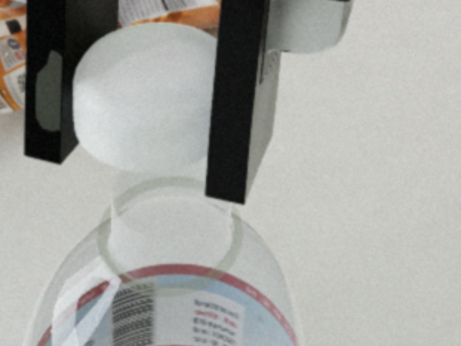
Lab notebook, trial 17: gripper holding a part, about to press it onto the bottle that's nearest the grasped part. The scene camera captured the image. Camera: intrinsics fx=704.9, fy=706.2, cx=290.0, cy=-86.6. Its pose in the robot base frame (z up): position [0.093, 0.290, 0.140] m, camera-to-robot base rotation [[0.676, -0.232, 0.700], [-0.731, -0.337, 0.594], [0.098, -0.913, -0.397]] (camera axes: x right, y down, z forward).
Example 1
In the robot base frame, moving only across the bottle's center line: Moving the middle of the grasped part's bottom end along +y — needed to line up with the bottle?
no

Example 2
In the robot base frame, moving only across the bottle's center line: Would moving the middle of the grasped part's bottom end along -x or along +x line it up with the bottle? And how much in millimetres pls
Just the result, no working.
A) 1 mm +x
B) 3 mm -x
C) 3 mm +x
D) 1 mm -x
A

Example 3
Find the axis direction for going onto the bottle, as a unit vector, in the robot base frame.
[0.00, 0.00, -1.00]

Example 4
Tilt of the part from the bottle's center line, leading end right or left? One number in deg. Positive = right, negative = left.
1.1

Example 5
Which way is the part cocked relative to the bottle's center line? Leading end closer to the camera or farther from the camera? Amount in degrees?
farther, 0.9°

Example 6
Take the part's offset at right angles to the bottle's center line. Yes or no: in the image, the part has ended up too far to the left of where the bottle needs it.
Yes

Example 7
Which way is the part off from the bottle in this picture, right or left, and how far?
Left, 4 mm

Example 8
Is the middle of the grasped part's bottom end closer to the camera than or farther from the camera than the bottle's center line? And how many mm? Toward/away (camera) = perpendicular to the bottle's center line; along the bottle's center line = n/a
farther, 3 mm

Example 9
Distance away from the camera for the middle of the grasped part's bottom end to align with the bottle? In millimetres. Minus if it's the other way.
-3
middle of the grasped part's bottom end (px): (156, 115)
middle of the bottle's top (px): (173, 189)
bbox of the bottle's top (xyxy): [110, 147, 232, 239]
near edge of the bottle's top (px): (172, 239)
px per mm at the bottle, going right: 5.4
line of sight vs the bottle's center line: 44.9°
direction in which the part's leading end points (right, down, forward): [-0.08, 0.91, 0.41]
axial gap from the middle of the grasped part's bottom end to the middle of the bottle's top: 15 mm
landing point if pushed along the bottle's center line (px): (154, 179)
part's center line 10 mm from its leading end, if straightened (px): (157, 69)
